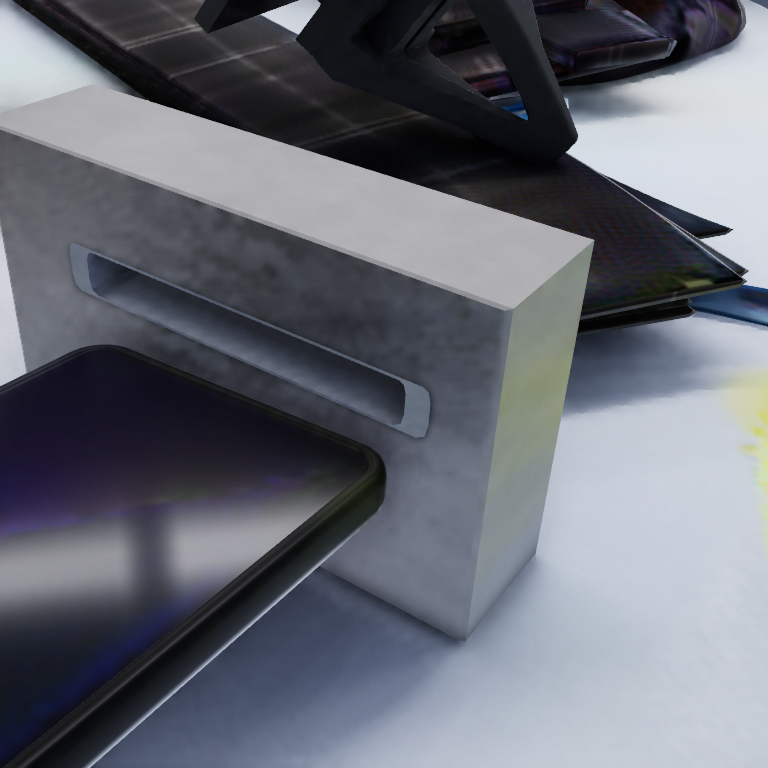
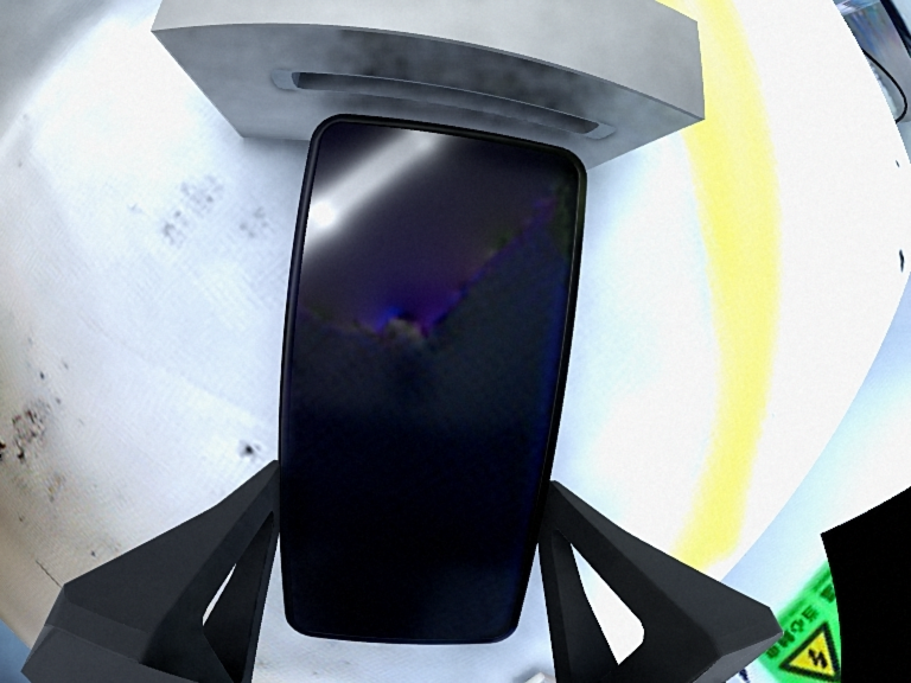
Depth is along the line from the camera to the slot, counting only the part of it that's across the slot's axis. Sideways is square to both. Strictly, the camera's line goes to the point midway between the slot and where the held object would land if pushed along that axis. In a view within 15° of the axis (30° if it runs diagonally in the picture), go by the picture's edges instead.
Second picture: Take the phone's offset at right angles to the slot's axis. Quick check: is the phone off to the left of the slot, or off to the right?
It's off to the right.
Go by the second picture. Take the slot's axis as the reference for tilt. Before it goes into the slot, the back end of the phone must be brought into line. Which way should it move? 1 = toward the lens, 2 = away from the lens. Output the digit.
2
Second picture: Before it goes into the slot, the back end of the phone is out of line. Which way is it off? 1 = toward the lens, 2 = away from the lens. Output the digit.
1
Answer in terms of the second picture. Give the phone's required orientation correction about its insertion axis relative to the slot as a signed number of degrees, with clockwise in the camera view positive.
3.5°
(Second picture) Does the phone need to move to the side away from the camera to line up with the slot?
No
